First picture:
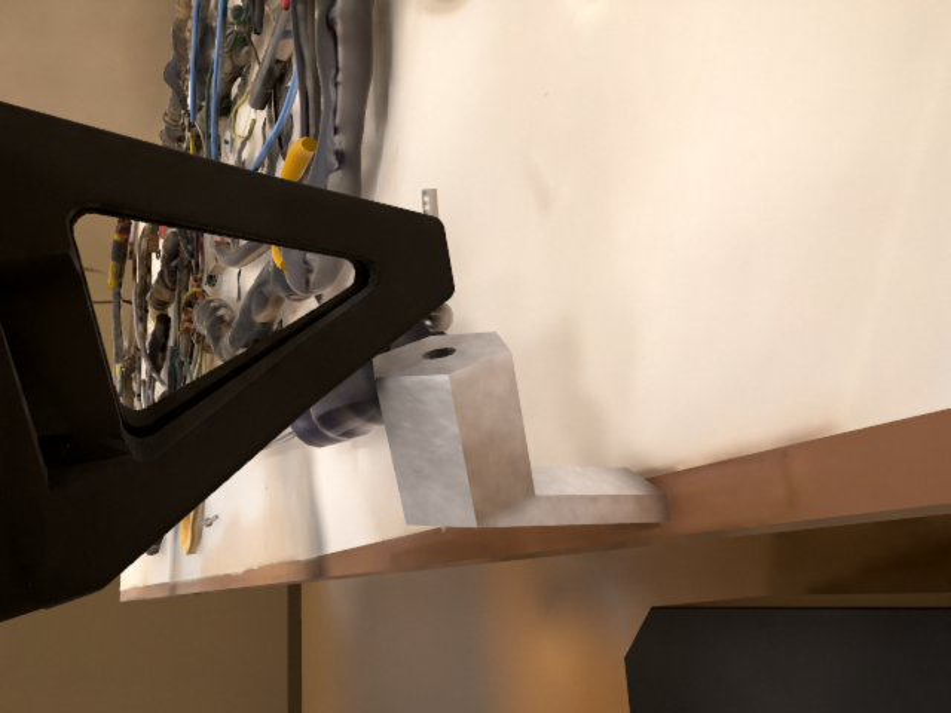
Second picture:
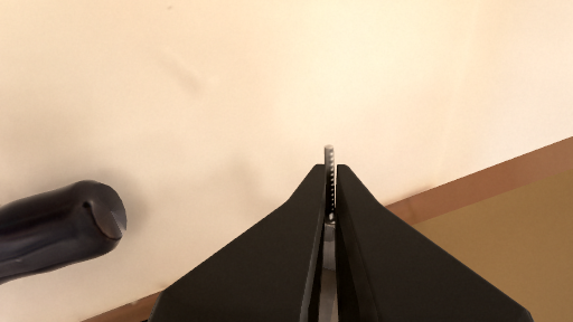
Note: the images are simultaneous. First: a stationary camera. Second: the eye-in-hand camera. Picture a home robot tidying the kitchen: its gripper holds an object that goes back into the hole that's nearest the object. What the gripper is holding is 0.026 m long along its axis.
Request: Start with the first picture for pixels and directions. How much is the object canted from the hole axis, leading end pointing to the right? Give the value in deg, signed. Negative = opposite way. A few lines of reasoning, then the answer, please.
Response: Leading end at (438, 330)
20 mm back along its center line: (432, 222)
If it were straight, that would be at (418, 224)
The difference has a component of 14.0 px to the right
At about 5.52 px/mm, that's 14.0 / 5.52 = 2.5 mm
Its back end leans asin(2.5 / 20) = 7° that way, so its leading end points to the left
Answer: -7
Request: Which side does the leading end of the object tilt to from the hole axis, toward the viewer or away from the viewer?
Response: toward
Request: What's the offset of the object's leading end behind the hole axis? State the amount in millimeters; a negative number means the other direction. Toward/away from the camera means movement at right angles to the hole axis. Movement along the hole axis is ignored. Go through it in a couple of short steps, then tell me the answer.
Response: The first picture: leading end at (438, 330), hole at (438, 353)
The second picture: leading end at (330, 222), hole at (328, 233)
Let g be the gap along the axis, d the offset away from the first picture's camera, and s the offset to the right in the first picture
s ≈ 0.8 mm
In the first picture it looks 4.1 mm out along the axis: 0.96 g + 0.27 d = 4.1
In the second picture it looks 0.2 mm across the axis (right is positive): -0.96 d + 0.27 s = 0.2
Solving: g = 4.3 mm, d = 0.0 mm
Answer: 0.0
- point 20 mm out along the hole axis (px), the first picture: (418, 248)
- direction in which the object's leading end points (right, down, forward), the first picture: [0.05, 0.99, 0.13]
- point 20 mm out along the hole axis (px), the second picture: (334, 185)
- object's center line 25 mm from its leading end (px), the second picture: (330, 149)
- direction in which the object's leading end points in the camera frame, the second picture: [0.04, 0.89, 0.46]
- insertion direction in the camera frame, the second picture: [-0.04, 0.79, 0.61]
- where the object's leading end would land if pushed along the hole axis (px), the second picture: (328, 232)
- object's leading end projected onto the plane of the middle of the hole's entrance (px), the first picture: (443, 352)
